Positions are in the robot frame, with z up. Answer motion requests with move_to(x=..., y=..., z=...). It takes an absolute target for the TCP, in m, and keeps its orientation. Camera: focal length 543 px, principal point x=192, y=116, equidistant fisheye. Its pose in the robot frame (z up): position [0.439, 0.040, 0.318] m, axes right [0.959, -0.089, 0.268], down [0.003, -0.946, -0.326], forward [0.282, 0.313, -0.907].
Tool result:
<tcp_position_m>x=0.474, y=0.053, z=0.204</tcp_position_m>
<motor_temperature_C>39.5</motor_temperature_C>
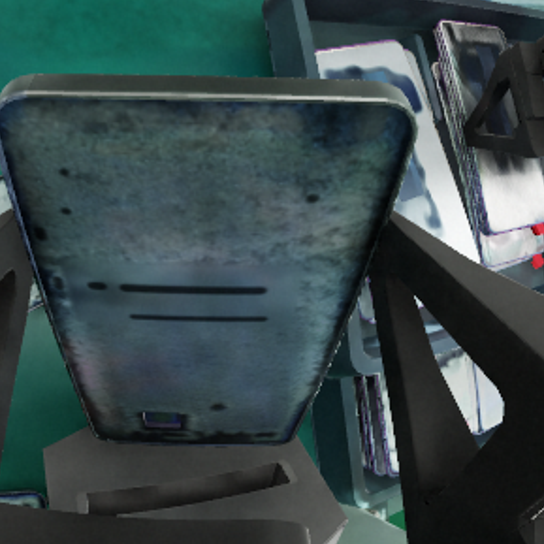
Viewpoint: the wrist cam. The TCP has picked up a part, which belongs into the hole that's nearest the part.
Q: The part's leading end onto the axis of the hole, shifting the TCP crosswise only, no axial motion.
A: move_to(x=0.471, y=0.045, z=0.215)

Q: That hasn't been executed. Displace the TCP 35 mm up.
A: move_to(x=0.474, y=0.053, z=0.239)
